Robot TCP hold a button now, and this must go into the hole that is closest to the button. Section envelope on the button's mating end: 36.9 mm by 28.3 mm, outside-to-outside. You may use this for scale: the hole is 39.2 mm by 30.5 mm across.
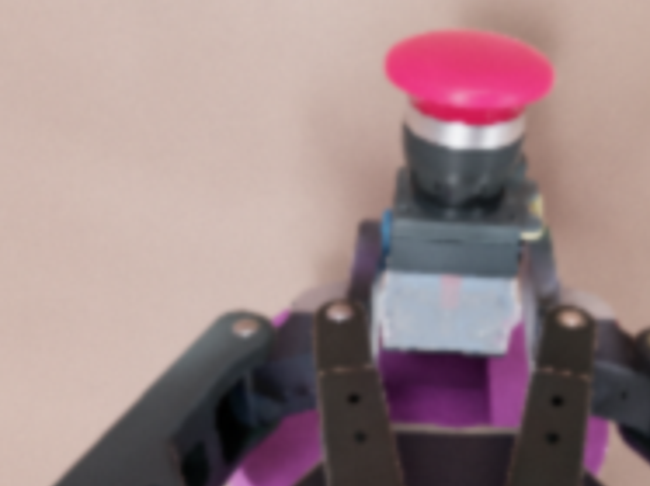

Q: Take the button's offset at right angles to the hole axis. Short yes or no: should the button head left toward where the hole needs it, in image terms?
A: Yes

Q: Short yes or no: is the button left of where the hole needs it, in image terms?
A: No

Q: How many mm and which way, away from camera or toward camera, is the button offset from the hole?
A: 9 mm away from the camera.
